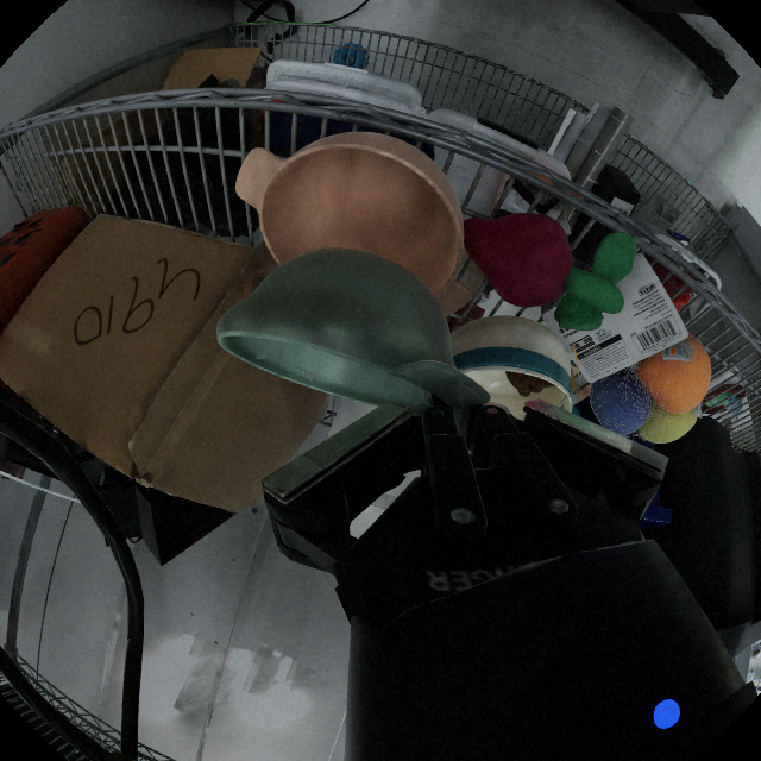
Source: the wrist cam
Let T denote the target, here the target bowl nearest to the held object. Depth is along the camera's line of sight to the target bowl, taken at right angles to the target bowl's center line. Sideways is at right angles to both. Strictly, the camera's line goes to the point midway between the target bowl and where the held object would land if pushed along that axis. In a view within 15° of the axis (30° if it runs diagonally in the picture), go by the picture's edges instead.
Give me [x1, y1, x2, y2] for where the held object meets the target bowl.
[160, 0, 550, 390]
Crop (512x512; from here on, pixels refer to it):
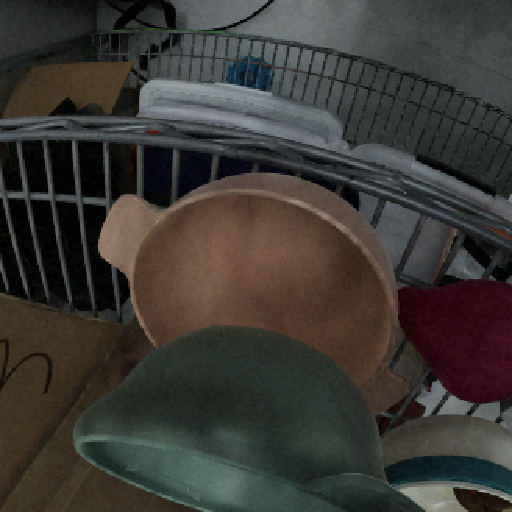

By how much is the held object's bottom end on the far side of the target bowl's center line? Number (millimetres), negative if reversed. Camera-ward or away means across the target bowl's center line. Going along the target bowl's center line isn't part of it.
4

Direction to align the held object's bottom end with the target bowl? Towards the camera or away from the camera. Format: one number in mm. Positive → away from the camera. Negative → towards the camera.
-4

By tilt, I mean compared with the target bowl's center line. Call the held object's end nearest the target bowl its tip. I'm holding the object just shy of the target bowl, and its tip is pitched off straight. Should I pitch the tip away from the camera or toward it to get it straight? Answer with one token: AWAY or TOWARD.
AWAY

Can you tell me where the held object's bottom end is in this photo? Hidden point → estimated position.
[266, 380]

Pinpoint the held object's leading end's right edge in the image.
[356, 413]

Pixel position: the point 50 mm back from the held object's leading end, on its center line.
[228, 499]

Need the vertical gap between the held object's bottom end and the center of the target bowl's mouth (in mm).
26 mm

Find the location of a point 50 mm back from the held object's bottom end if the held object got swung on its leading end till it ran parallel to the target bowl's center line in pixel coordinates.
[225, 484]

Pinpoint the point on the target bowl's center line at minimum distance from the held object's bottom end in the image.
[233, 358]

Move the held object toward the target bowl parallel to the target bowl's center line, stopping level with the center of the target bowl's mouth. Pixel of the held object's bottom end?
[283, 339]
